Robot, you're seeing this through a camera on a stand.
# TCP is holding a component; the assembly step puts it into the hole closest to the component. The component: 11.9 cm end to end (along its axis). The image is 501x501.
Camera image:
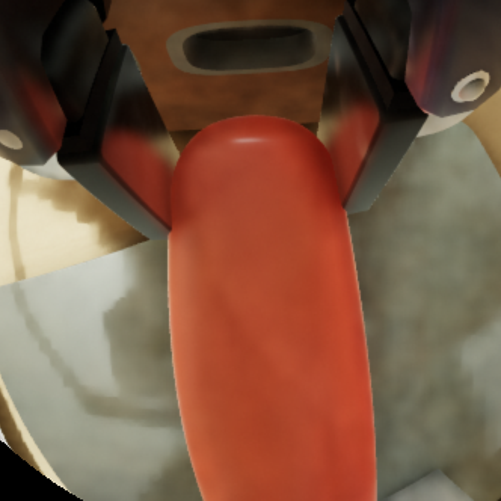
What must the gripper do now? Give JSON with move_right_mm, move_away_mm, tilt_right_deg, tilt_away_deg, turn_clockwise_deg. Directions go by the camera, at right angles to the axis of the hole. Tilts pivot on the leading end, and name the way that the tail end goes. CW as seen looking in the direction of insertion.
{"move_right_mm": -0.1, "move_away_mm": 0.2, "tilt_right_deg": 1, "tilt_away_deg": -4, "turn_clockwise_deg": 0}
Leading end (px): [252, 120]
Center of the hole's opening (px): [250, 49]
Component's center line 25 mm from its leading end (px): [256, 231]
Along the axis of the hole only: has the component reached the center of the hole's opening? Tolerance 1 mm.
No
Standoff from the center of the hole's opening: 20.8 mm
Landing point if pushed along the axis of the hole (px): [250, 49]
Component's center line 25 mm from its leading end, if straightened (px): [259, 231]
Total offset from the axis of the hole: 0.2 mm
